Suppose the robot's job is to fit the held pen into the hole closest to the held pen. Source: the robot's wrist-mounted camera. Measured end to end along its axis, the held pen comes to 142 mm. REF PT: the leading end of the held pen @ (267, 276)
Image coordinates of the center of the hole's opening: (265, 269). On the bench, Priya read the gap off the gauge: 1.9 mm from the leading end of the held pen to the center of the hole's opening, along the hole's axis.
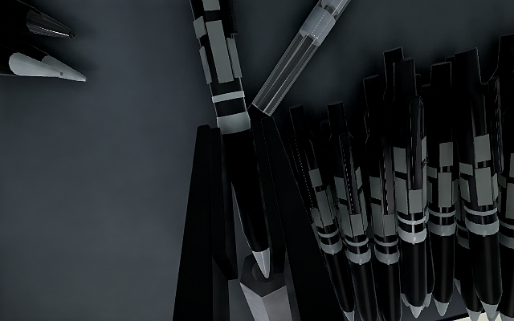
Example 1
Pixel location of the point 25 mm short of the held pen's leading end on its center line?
(255, 223)
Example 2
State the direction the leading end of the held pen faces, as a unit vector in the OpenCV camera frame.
[0.19, 0.95, 0.23]
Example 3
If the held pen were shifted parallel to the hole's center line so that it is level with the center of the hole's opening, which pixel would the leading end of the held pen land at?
(267, 279)
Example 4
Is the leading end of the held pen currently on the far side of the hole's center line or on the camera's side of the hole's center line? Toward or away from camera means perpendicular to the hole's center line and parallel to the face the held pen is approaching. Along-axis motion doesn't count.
Camera's side
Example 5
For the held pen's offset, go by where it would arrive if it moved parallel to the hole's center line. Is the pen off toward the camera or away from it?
toward
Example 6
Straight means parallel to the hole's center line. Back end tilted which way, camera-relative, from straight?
Away from the camera.
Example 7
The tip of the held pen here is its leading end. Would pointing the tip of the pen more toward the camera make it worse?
Yes
